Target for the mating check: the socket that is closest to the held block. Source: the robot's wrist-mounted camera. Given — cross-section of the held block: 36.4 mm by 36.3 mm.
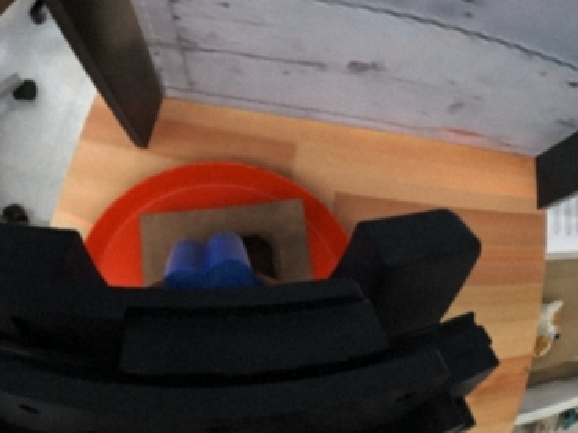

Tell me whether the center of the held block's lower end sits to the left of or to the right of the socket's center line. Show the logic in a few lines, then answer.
Leading end at (211, 268), socket at (242, 269)
Gap along the axis ≈ 19.5 mm
Pushed straight in, it lands at (214, 268)
Its miss has a component of 27.6 px to the left
Scale that way ≈ 1.85 px/mm
Offset = 27.6 / 1.85 = 14.9 mm
Answer: left
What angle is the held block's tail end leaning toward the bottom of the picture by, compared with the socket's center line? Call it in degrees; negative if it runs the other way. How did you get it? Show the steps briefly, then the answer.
Leading end at (211, 268)
20 mm back along its center line: (211, 285)
If it were straight, that would be at (206, 269)
The difference has a component of 16.4 px toward the bottom of the picture
At about 2.2 px/mm, that's 16.4 / 2.2 = 7.5 mm
Its tail end leans asin(7.5 / 20) = 22° that way, so its leading end points toward the top of the picture
Answer: 22
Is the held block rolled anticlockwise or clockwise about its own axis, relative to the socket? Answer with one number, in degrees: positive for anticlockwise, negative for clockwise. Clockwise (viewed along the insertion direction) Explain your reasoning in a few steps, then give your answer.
Across its leading end, its midline runs from (175, 275) to (247, 260)
Matched to the socket, that would run from (174, 271) to (247, 264)
So it's rolled about 7° anticlockwise
Answer: 7
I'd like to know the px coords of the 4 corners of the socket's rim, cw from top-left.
(205, 239), (272, 232), (280, 298), (211, 305)
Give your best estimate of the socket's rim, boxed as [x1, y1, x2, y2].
[205, 232, 280, 305]
